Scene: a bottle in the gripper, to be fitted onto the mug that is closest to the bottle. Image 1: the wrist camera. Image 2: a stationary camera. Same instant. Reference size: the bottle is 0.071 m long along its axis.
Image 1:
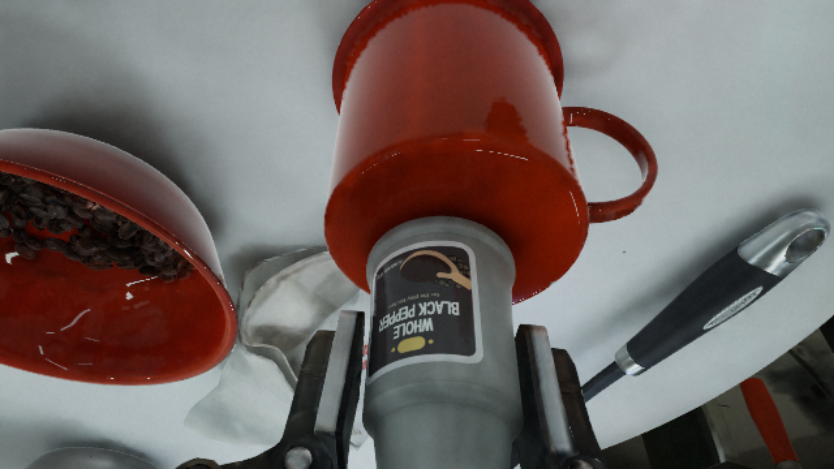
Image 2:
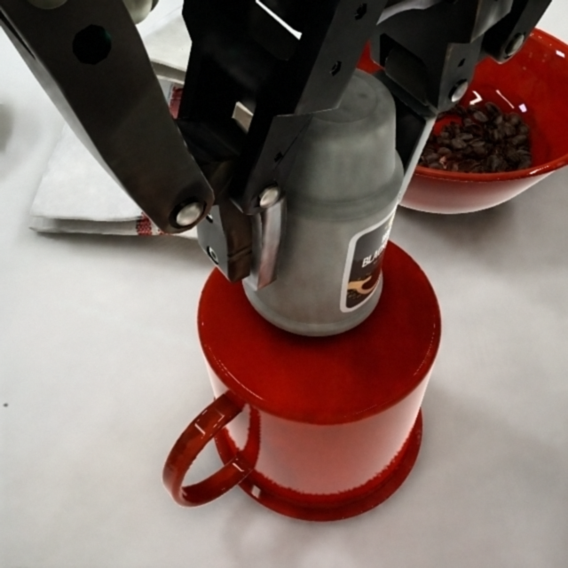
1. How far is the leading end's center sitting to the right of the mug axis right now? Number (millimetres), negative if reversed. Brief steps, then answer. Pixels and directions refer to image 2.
Leading end at (311, 277), mug at (319, 304)
Gap along the axis ≈ 2.8 mm
Pushed straight on, it lands at (311, 283)
Its miss has a component of 9.9 px to the left
Scale that way ≈ 3.05 px/mm
Offset = 9.9 / 3.05 = 3.2 mm
Final answer: -3.2
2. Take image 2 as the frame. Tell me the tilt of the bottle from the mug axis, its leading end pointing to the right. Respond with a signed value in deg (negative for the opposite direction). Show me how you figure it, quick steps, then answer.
Leading end at (311, 277)
50 mm back along its center line: (325, 163)
If it were straight, that would be at (317, 156)
The difference has a component of 8.6 px to the right
At about 3.92 px/mm, that's 8.6 / 3.92 = 2.2 mm
Its rear end leans asin(2.2 / 50) = 3° that way, so its leading end points to the left
Final answer: -3
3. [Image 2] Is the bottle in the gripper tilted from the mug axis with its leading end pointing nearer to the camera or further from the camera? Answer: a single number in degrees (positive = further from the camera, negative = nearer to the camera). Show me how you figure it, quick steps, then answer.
If it were straight, the bottle would be seen about 39° from end-on
It's seen about 36° from end-on
Its rear end leans 39 - 36 = 3° nearer to the camera, so its leading end points further from the camera
Final answer: 3
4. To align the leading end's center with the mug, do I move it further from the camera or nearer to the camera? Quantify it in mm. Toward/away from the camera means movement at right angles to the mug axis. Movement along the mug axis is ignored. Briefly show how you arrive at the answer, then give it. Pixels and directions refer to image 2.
Image 2: leading end at (311, 277), mug at (319, 304)
Image 1: leading end at (440, 269), mug at (454, 245)
Let g be the gap along the axis, d the offset away from image 2's camera, and s the offset to the right in image 2
s ≈ -3.2 mm
In image 2 it looks 8.3 mm out along the axis: 0.59 g + 0.81 d + 0.01 s = 8.3
In image 1 it looks -4.4 mm across the axis (right is positive): -0.78 d - 0.62 s = -4.4
Solving: g = 2.9 mm, d = 8.2 mm
Final answer: 8.2 mm nearer
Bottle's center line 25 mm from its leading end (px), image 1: (441, 337)
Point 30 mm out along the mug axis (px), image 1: (456, 331)
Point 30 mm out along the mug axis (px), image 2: (324, 241)
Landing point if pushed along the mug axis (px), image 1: (440, 262)
